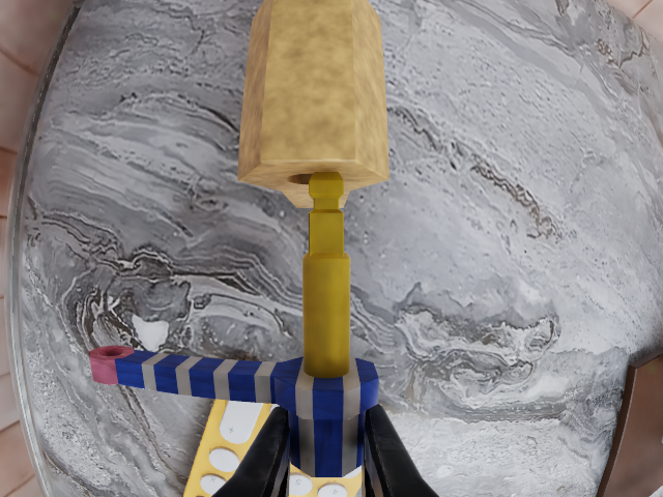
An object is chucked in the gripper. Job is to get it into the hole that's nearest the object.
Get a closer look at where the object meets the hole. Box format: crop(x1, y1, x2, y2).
crop(220, 100, 430, 310)
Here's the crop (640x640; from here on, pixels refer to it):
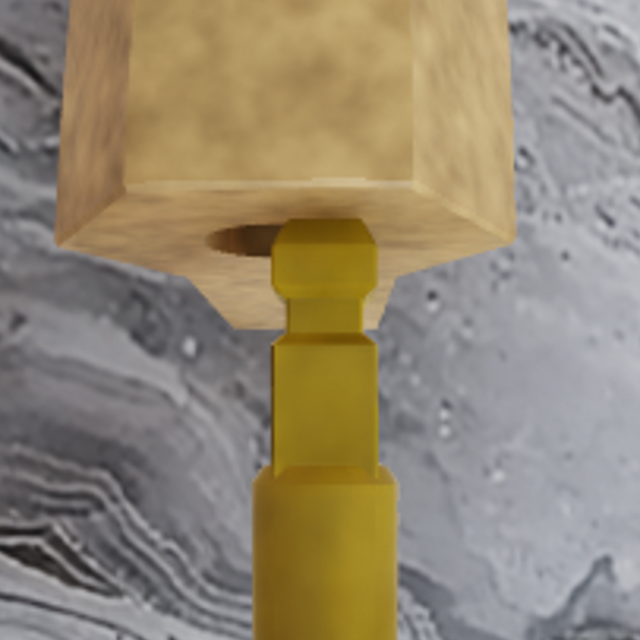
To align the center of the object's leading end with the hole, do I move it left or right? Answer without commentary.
Left
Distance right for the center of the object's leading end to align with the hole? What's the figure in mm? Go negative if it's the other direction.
-3.8
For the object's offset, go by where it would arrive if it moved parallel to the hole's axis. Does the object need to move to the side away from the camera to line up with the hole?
Yes
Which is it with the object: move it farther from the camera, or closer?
Move it farther from the camera, 10.3 mm.
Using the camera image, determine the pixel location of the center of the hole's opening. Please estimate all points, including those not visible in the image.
(282, 242)
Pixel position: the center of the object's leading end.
(325, 225)
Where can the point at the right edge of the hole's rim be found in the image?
(361, 242)
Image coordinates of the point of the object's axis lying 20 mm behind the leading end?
(325, 467)
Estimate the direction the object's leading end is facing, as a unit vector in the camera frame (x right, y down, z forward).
[0.00, -1.00, 0.00]
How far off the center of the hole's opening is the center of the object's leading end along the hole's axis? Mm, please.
0.9 mm
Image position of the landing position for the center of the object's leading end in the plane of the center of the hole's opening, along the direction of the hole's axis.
(325, 215)
